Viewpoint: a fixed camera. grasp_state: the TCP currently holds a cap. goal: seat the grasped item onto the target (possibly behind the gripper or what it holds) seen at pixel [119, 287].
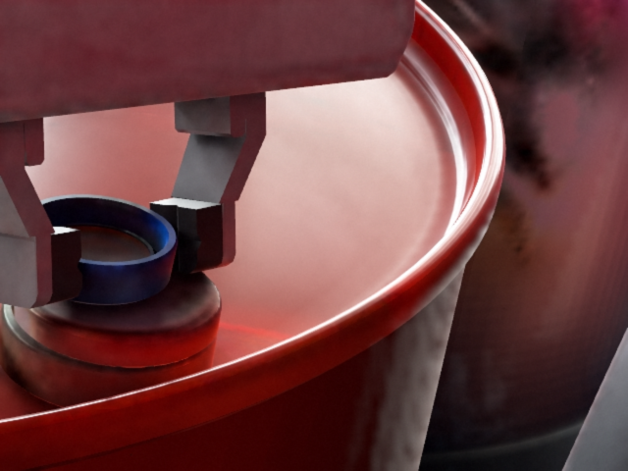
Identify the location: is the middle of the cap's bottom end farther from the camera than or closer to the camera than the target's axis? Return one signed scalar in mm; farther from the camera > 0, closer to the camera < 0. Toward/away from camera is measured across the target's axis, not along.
4.7

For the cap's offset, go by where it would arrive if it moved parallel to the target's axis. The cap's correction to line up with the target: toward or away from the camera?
Toward

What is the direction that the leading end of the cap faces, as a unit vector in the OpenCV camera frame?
[-0.16, 0.89, 0.43]

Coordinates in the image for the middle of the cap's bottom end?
[93, 269]

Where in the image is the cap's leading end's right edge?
[169, 279]

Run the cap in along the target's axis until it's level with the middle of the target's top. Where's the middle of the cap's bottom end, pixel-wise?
[92, 275]

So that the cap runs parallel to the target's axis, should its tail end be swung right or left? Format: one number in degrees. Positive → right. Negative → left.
0

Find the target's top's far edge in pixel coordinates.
[124, 240]

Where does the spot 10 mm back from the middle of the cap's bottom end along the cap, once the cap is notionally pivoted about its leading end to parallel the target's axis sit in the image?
[97, 235]
